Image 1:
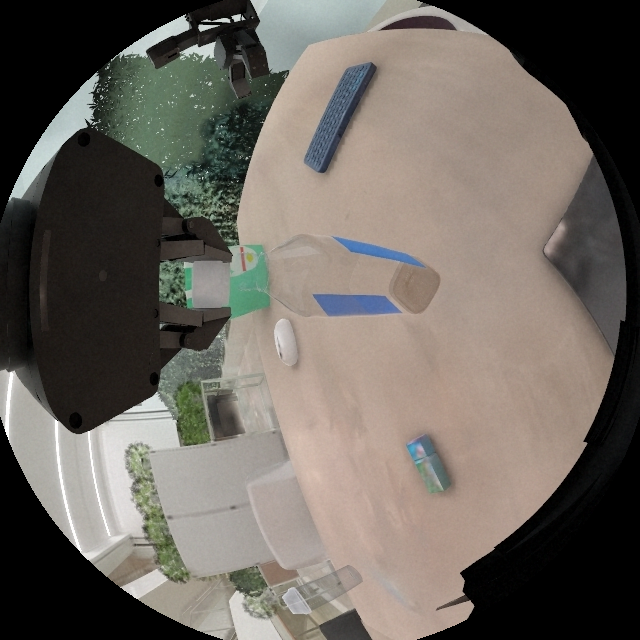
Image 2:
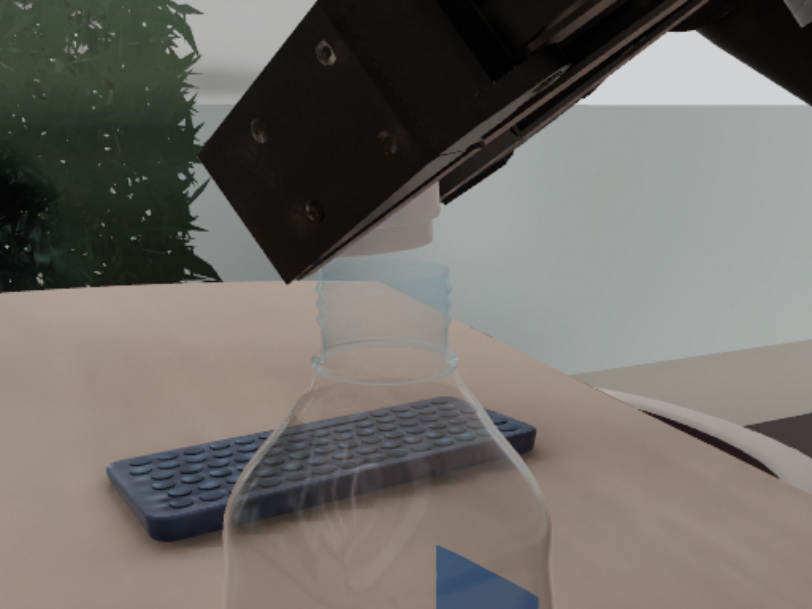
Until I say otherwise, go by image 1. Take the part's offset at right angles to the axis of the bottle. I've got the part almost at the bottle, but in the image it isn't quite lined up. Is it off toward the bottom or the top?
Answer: bottom
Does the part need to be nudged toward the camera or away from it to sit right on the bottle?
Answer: Toward it
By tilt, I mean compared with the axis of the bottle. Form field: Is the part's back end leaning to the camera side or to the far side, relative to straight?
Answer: The back end leans 4° to the far side.
